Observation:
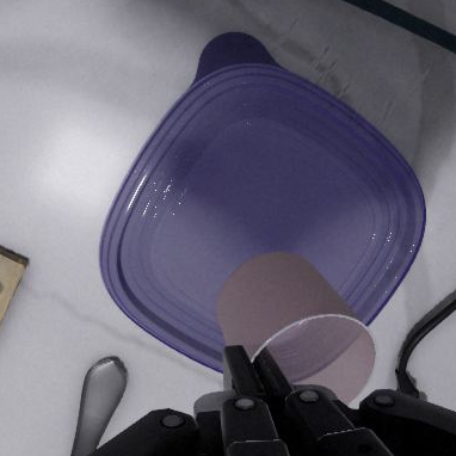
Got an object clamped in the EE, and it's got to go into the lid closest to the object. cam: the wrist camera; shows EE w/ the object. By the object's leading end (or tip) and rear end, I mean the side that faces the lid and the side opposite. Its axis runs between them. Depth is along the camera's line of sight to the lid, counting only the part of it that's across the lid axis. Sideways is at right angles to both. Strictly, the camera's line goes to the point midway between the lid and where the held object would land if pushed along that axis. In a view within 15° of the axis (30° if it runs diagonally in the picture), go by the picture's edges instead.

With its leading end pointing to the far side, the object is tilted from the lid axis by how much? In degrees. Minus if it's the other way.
-10
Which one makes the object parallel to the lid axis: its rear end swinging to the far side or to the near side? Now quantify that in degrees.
10 degrees to the near side
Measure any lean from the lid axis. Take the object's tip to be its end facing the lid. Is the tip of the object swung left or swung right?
It's swung left.
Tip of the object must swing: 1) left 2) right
2
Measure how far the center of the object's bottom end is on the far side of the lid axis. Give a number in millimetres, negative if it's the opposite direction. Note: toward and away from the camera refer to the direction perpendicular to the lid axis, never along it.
-13.8
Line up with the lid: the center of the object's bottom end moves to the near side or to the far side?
Far side
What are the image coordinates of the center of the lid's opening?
(273, 245)
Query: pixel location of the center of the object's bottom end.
(269, 298)
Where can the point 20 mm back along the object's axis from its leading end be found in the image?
(285, 327)
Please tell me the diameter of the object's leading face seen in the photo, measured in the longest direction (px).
107
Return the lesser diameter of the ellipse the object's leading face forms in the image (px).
86
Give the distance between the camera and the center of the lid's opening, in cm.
28.3 cm
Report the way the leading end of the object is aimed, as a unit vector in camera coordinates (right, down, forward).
[-0.11, -0.55, 0.83]
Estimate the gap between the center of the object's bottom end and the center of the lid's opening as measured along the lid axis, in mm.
78.3
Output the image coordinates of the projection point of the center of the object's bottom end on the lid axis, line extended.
(314, 307)
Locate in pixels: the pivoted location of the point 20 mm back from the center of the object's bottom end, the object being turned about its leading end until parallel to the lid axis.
(280, 321)
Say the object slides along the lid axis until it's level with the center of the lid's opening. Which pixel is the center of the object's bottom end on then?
(238, 238)
